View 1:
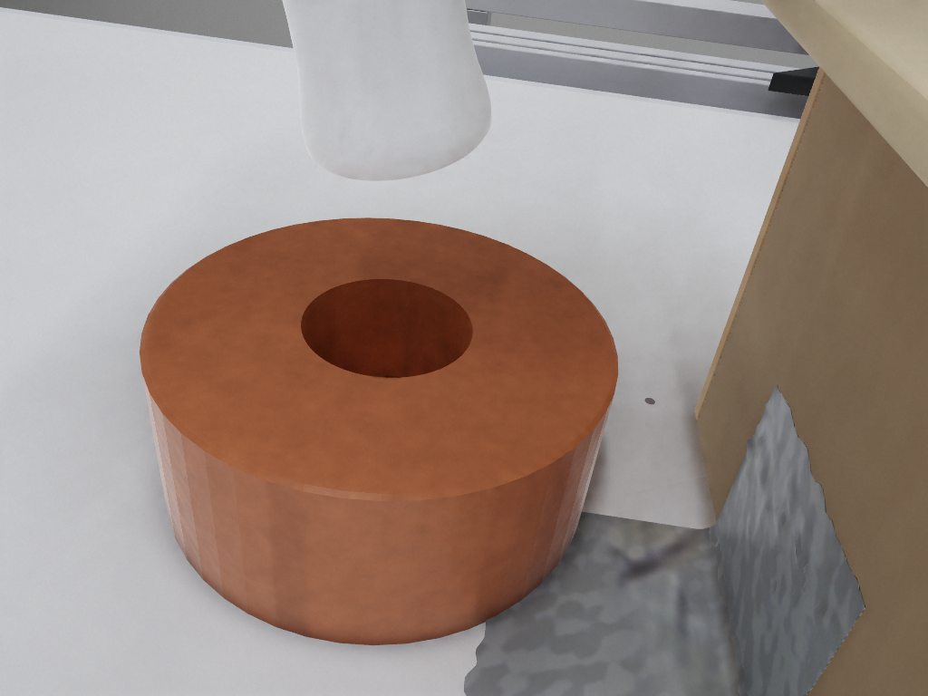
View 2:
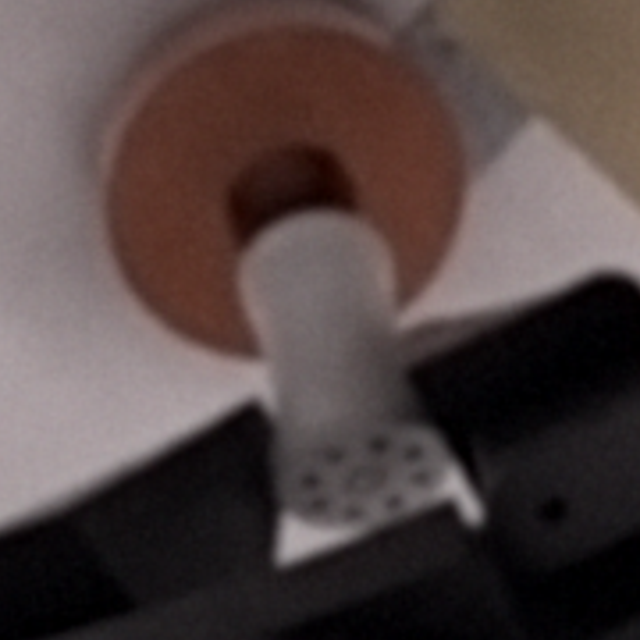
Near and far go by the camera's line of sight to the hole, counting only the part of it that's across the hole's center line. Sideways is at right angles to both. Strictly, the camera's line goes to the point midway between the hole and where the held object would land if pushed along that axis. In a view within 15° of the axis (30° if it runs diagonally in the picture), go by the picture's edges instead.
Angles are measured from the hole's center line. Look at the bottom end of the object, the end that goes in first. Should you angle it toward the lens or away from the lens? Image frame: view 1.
toward
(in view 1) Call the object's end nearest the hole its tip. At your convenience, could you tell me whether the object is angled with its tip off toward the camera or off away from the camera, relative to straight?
Away
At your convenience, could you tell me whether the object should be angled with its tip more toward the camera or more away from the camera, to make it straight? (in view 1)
Toward
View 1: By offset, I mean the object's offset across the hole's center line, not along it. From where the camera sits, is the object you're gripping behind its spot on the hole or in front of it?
Behind
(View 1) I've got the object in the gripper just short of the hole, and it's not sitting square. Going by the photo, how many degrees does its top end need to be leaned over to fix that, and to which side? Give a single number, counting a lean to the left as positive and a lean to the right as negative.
-13°
